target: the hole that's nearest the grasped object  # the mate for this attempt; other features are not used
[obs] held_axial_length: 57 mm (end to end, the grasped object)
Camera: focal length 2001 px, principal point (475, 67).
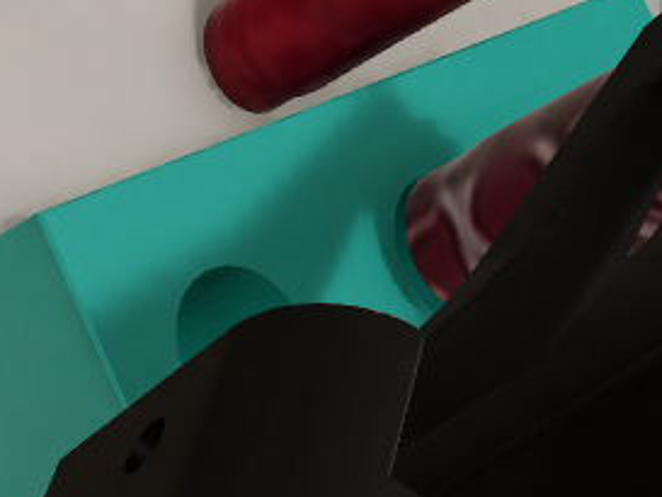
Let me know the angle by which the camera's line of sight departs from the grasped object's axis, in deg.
39°

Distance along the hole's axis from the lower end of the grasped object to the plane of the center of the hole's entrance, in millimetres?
3.9 mm

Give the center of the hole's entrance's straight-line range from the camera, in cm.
21.1 cm

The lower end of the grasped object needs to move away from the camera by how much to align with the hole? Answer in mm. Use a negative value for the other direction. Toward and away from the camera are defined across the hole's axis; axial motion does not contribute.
2.6

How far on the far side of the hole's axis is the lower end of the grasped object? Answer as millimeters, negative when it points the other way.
-2.6

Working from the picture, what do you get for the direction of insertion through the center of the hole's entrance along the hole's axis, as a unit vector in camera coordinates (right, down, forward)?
[-0.59, 0.32, 0.74]

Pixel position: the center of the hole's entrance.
(454, 251)

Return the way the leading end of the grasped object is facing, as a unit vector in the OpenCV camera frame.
[-0.58, 0.34, 0.74]

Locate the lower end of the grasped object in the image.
(457, 245)

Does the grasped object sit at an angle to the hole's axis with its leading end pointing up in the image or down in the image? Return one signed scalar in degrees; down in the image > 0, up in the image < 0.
1

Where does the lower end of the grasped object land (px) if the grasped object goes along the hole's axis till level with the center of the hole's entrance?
(435, 254)

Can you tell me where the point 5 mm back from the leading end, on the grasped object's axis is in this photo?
(485, 231)
